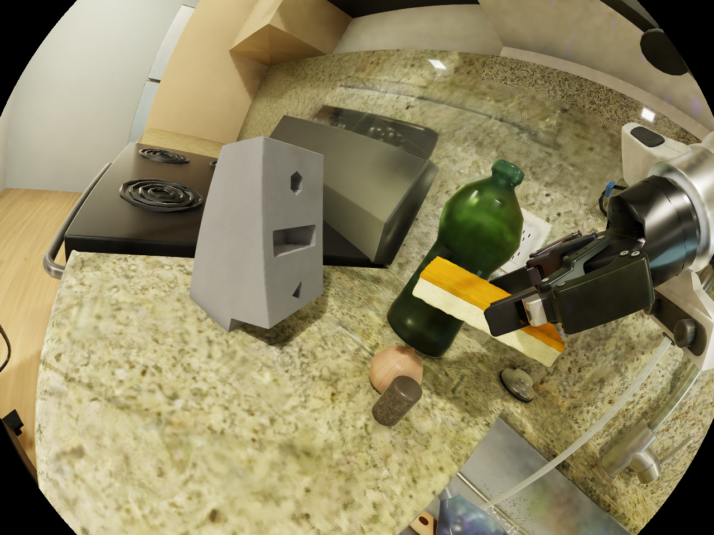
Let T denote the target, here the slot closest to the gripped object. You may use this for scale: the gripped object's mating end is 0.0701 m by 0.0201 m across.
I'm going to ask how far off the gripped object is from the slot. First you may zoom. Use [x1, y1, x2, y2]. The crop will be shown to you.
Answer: [240, 50, 680, 490]
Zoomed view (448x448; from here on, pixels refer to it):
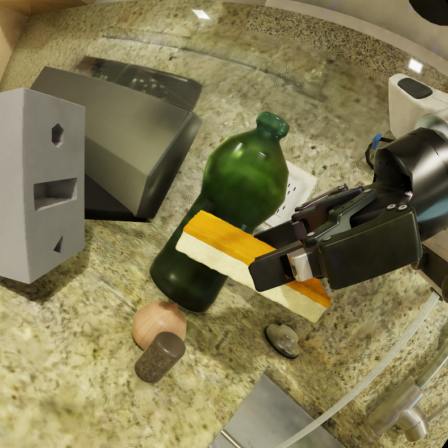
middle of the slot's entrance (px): (58, 192)
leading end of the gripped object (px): (189, 225)
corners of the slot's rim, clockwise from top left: (33, 184), (77, 177), (77, 199), (34, 212)
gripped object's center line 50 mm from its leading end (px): (246, 255)
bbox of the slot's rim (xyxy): [33, 177, 77, 212]
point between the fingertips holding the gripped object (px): (248, 262)
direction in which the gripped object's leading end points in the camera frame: [-0.83, -0.45, 0.32]
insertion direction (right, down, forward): [-0.94, -0.10, 0.33]
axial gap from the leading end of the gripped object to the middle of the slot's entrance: 119 mm
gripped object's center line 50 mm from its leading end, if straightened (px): (253, 232)
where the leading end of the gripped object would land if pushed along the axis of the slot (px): (55, 211)

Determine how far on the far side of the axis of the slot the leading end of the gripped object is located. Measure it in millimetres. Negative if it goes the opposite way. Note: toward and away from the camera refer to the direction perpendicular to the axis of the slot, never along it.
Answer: -2

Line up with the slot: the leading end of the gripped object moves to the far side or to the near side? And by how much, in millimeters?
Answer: far side, 2 mm

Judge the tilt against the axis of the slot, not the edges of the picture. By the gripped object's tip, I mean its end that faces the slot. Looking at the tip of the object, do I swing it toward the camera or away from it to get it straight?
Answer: Toward

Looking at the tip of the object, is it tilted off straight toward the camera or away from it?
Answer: Away

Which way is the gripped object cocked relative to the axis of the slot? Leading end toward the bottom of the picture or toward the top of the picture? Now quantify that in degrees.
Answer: up, 21°

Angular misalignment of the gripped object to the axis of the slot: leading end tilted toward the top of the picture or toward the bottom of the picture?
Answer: up

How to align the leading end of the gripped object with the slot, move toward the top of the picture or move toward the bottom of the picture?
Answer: up
